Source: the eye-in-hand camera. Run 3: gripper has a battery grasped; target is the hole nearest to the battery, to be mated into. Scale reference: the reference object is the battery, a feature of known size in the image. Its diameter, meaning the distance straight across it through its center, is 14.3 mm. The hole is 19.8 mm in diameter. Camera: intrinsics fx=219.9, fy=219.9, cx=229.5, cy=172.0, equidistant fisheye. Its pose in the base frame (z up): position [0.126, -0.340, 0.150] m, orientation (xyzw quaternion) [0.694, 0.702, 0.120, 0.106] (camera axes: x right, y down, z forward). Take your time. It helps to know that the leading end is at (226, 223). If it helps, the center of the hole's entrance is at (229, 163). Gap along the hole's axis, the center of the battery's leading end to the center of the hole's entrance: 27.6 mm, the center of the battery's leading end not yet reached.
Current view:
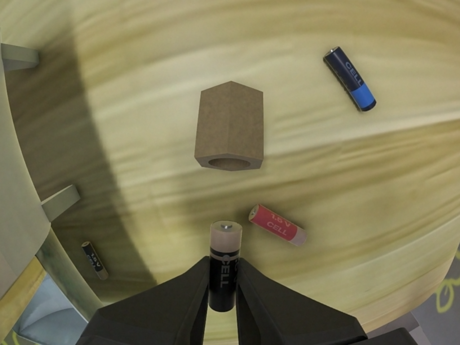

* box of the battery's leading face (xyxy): [211, 217, 242, 230]
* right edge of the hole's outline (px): (250, 164)
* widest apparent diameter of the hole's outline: 43 px
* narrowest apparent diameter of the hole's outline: 10 px
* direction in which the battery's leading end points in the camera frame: [0.06, -0.98, -0.19]
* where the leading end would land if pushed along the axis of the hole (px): (229, 163)
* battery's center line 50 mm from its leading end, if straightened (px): (222, 324)

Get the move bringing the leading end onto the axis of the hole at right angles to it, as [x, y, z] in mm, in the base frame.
[-0.1, 0.0, 0.2]

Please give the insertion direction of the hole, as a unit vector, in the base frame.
[-0.87, 0.04, -0.50]

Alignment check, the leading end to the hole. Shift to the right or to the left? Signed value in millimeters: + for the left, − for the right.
0

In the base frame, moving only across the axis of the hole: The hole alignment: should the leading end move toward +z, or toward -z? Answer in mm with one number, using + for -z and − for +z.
0

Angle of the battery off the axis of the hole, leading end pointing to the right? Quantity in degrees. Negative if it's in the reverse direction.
1

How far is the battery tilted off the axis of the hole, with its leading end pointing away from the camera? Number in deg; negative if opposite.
-22

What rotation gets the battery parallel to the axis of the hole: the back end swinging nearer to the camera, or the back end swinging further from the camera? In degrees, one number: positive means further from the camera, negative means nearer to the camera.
-22
